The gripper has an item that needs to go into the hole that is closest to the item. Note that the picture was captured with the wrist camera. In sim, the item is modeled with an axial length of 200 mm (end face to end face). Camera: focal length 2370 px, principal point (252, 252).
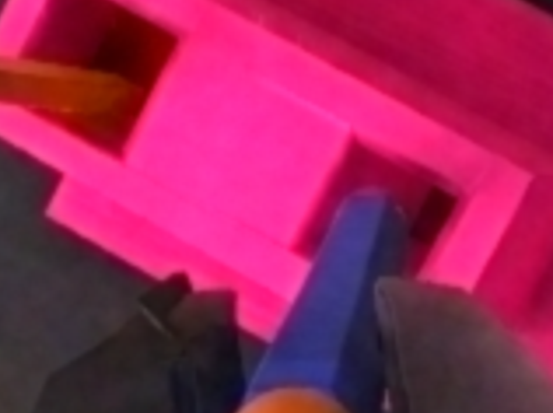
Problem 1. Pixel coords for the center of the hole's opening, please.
(379, 221)

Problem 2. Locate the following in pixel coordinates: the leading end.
(372, 222)

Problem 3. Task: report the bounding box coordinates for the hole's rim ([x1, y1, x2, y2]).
[290, 130, 470, 313]

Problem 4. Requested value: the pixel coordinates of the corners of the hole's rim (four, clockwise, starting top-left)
(353, 130), (470, 194), (406, 313), (290, 248)

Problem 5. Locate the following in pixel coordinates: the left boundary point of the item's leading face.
(336, 222)

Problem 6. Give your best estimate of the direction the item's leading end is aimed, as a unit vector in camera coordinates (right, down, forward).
[0.08, -0.10, 0.99]

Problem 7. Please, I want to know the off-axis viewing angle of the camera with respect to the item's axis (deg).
5°

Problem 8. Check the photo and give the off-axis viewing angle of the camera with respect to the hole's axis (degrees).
11°

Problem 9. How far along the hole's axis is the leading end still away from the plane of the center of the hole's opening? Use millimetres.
Hard to tell when looking along the axis: about 0 to 35 mm. A look from the side would settle it.

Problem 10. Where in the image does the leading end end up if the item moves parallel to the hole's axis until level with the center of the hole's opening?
(379, 221)

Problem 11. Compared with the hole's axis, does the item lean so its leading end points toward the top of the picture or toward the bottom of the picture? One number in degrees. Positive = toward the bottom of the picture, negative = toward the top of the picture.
-4

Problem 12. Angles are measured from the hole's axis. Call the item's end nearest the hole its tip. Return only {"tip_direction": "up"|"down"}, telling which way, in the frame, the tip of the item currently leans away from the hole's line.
{"tip_direction": "up"}

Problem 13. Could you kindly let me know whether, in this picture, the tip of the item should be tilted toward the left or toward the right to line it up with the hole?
The tip should be tilted toward the right.
